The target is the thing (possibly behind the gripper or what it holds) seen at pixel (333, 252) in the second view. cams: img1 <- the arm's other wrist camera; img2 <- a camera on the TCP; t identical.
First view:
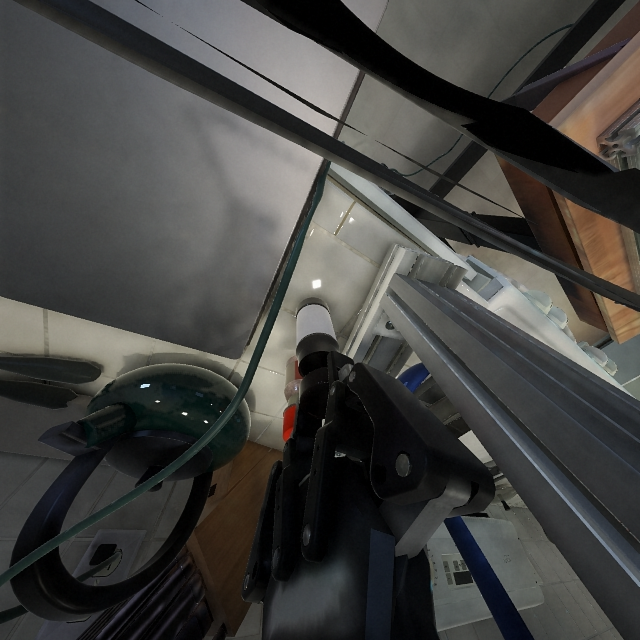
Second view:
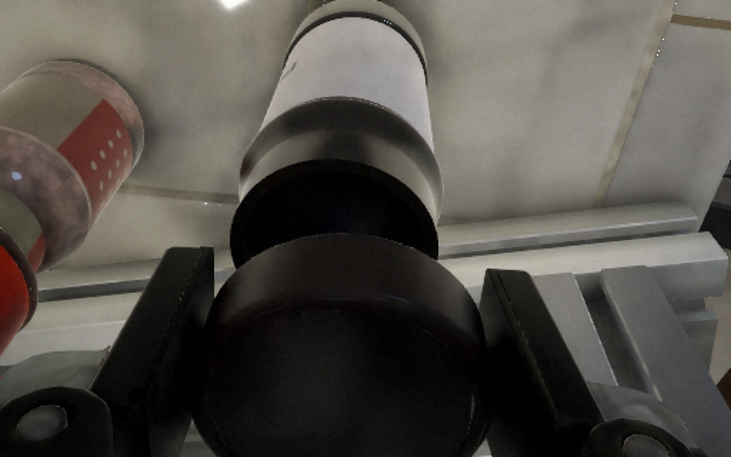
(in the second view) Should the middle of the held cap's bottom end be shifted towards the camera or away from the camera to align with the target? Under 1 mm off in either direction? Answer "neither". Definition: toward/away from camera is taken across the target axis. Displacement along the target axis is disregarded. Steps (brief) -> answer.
The second view: leading end at [345, 347], target at [333, 252]
The first view: leading end at [327, 386], target at [320, 367]
Let g be the gap along the axis, d the offset away from the second view's camera, and s the offset to the right in the second view
s ≈ 3.4 mm
In the second view it looks 15.2 mm out along the axis: 0.59 g + 0.81 d - 0.02 s = 15.2
In the first view it looks 3.4 mm across the axis (right is positive): 0.81 d + 0.59 s = 3.4
Solving: g = 23.5 mm, d = 1.7 mm
=> Towards
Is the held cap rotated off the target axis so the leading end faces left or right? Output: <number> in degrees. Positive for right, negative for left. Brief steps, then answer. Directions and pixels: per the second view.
Leading end at [345, 347]
10 mm back along its center line: [342, 393]
If it were straight, that would be at [341, 394]
The difference has a component of 0.7 px right
At about 6.66 px/mm, that's 0.7 / 6.66 = 0.1 mm
Its back end leans asin(0.1 / 10) = 1° that way, so its leading end points left
=> -1
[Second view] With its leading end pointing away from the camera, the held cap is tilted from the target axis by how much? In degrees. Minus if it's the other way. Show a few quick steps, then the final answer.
If it were straight, the held cap would be seen about 44° from end-on
It's seen about 43° from end-on
Its back end leans 44 - 43 = 1° towards the camera, so its leading end points away from the camera
=> +1
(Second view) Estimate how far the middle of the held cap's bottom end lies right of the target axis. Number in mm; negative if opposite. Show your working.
Leading end at [345, 347], target at [333, 252]
Gap along the axis ≈ 23.7 mm
Pushed straight on, it lands at [351, 260]
Its miss has a component of 17.9 px right
Scale that way ≈ 5.19 px/mm
Offset = 17.9 / 5.19 = 3.4 mm
=> +3.4
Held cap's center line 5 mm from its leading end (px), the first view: [327, 392]
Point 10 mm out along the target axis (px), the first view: [321, 376]
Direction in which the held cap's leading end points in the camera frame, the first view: [-0.10, -0.51, 0.85]
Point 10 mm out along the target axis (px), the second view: [330, 284]
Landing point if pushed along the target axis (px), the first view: [323, 365]
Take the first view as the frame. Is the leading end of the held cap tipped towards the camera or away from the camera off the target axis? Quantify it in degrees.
Away, 1 degree
